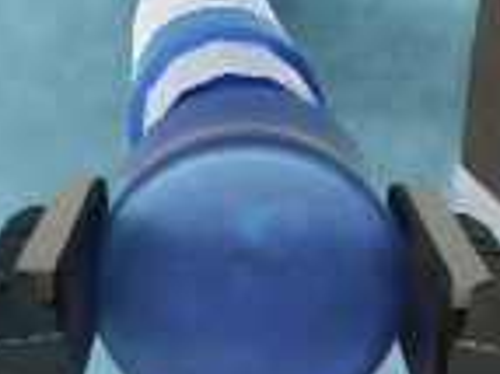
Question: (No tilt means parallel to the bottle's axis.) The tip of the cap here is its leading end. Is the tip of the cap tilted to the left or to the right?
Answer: The tip is tilted to the right.
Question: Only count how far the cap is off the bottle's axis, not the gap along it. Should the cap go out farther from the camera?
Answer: No
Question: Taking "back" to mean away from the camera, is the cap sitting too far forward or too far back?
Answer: too far back
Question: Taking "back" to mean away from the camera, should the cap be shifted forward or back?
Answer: forward
